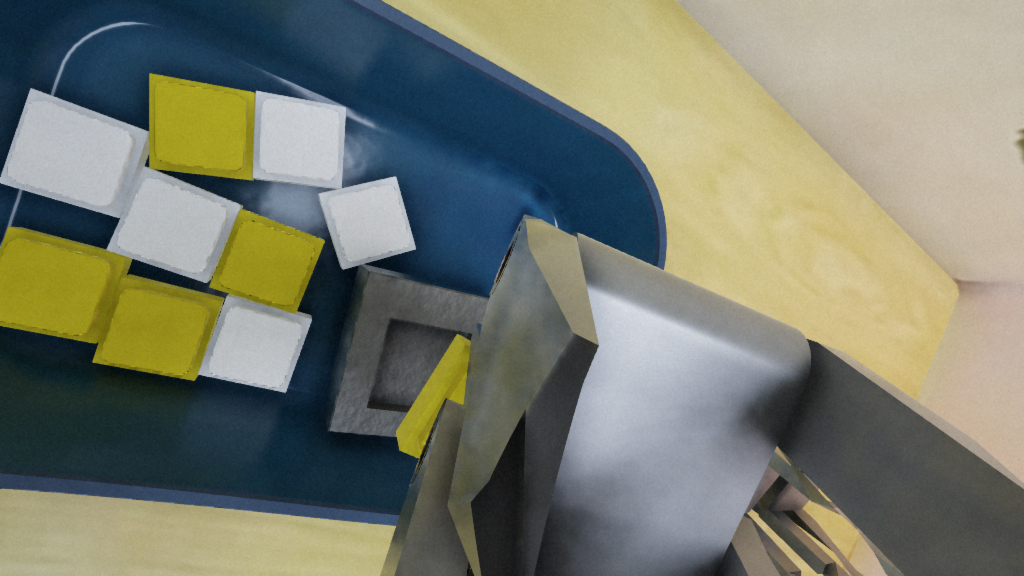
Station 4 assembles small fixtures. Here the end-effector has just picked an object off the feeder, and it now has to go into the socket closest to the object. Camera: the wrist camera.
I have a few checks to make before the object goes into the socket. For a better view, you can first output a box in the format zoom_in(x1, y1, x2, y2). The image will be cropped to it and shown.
zoom_in(290, 200, 610, 520)
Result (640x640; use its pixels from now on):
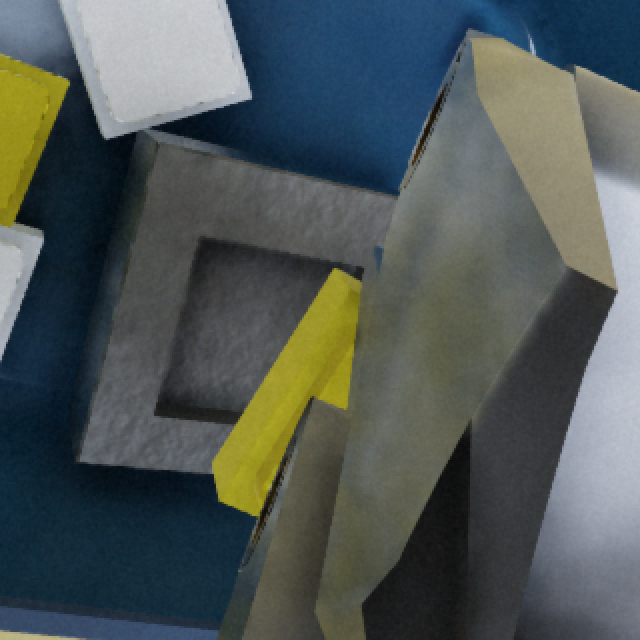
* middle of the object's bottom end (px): (367, 411)
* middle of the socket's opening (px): (266, 339)
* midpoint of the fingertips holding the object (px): (385, 434)
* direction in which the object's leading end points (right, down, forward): [-0.32, -0.22, 0.92]
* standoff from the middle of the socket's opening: 65 mm
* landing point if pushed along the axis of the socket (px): (258, 293)
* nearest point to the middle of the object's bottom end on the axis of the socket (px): (376, 475)
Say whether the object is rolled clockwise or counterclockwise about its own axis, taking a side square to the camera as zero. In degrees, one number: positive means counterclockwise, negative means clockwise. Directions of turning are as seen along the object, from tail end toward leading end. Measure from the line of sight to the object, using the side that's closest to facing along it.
31
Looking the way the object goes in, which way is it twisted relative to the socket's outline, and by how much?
Clockwise, 16°
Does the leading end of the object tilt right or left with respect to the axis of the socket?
right
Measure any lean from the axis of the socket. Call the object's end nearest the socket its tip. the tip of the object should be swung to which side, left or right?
left
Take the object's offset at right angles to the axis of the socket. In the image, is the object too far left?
Yes
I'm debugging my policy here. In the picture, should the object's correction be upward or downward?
Downward
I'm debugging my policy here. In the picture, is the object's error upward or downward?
Upward
